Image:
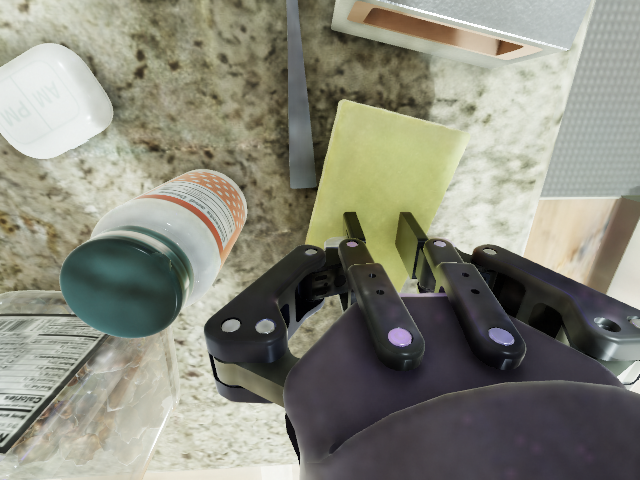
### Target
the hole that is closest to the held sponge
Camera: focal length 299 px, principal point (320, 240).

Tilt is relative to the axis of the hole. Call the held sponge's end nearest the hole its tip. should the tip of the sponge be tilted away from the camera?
yes
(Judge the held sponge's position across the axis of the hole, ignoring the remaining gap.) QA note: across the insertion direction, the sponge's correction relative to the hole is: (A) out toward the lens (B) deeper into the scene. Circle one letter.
A
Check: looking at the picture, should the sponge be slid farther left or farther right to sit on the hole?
Farther right
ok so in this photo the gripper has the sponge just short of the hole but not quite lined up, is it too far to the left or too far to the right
too far to the left
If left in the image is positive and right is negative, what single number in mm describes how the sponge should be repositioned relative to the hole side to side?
-5.9 mm
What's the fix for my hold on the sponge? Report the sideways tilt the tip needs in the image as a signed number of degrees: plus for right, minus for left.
-3.7°
